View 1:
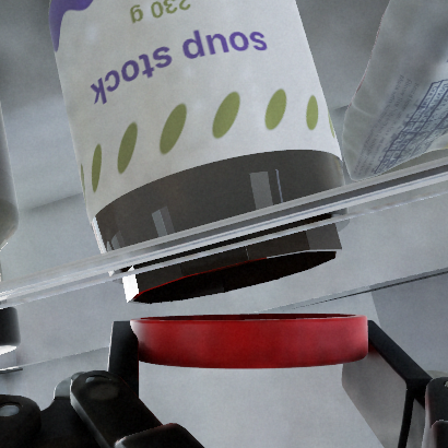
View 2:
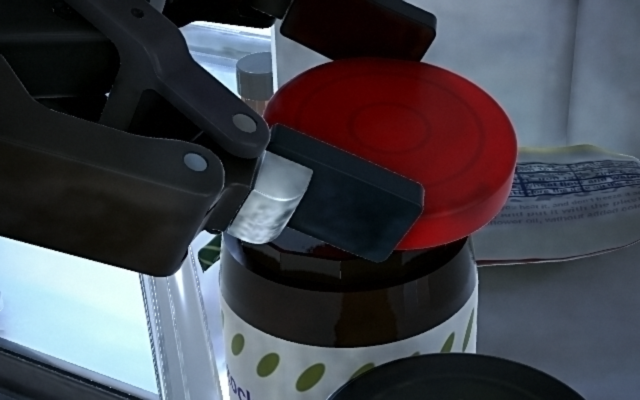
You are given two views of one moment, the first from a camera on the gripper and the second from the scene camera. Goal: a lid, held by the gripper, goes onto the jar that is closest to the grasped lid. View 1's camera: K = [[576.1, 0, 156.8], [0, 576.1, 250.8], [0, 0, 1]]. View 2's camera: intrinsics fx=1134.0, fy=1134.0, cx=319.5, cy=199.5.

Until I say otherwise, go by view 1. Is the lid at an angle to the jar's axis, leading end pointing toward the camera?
Yes
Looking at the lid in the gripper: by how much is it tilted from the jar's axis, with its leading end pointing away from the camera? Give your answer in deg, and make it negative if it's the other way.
-4.5
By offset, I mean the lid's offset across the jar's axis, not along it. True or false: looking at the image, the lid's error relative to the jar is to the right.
True
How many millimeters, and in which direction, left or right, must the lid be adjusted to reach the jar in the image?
0.7 mm, left
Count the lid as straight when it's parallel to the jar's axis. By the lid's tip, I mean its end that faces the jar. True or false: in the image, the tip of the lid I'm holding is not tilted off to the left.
True
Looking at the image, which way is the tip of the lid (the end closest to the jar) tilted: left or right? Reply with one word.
right
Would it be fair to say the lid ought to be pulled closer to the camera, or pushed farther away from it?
pulled
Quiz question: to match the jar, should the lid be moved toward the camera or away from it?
Toward it
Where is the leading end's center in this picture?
(245, 316)
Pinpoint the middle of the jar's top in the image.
(234, 280)
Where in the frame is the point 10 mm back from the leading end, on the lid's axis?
(246, 352)
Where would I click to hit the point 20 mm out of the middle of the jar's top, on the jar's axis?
(251, 355)
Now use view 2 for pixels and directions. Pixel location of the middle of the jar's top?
(345, 197)
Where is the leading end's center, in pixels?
(385, 161)
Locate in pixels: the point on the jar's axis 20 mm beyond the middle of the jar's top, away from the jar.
(343, 128)
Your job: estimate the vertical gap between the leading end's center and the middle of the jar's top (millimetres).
9.3 mm
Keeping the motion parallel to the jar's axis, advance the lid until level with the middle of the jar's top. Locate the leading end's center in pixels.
(385, 193)
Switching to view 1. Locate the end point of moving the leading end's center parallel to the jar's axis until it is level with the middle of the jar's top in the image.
(237, 284)
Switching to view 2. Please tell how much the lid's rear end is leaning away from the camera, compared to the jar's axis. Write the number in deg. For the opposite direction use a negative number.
-10.6
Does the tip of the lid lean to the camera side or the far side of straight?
It leans to the far side, by 10.6°.
